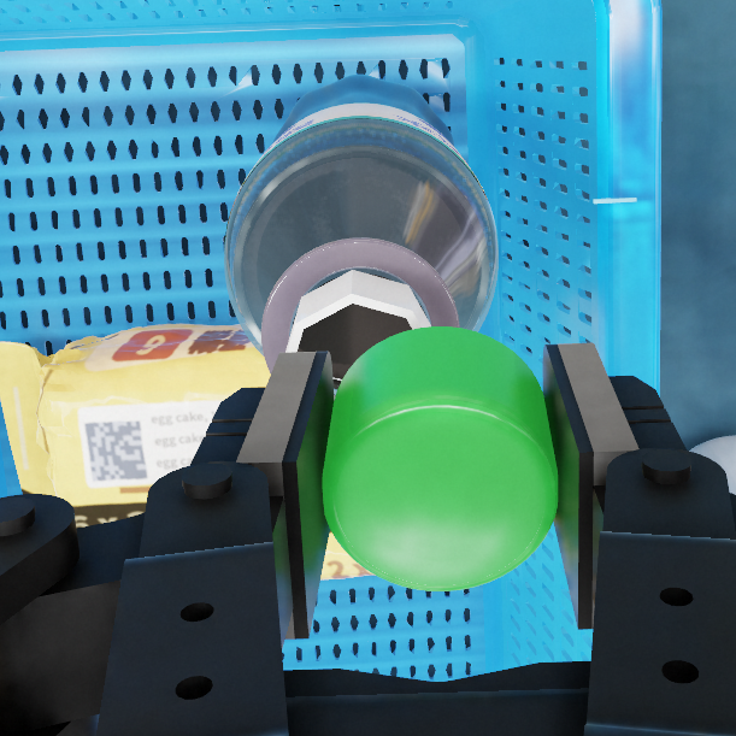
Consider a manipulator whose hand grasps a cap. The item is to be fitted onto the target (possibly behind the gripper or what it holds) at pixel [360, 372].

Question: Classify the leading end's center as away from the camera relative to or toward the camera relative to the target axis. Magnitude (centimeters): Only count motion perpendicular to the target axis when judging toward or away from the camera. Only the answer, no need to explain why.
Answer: away, 0.30 cm

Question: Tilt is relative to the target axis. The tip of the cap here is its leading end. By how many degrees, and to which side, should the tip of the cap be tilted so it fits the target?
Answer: 3.9° to the left

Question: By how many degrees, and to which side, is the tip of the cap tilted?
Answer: 3.9° to the right

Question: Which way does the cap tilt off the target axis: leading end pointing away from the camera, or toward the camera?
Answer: toward

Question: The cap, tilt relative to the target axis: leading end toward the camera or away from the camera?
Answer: toward

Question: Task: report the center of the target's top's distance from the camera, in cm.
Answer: 17.6 cm

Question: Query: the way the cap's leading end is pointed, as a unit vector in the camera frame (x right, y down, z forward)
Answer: [-0.01, -0.40, 0.92]

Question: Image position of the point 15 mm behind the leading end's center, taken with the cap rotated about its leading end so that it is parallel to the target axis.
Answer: [446, 463]

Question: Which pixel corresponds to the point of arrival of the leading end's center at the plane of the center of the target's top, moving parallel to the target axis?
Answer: [433, 384]
